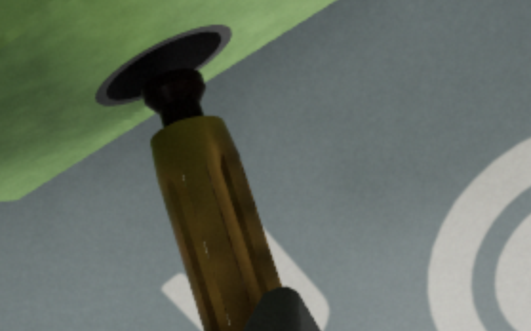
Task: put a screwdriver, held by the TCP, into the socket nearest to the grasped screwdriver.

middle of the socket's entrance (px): [164, 67]
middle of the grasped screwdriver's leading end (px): [171, 82]
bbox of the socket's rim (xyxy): [106, 31, 221, 100]
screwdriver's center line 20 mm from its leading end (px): [218, 231]
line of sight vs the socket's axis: 74 deg
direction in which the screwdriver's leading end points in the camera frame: [-0.31, -0.94, 0.15]
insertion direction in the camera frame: [-0.47, -0.88, -0.03]
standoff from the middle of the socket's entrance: 2.2 mm
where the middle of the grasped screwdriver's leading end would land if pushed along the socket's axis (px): [163, 67]
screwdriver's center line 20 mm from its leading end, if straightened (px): [247, 223]
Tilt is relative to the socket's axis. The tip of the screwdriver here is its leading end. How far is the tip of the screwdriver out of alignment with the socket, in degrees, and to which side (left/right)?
10 degrees, right
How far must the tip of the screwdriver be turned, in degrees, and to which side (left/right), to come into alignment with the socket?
10 degrees, left
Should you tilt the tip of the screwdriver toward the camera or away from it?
toward
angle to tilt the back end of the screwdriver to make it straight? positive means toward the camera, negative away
-10°
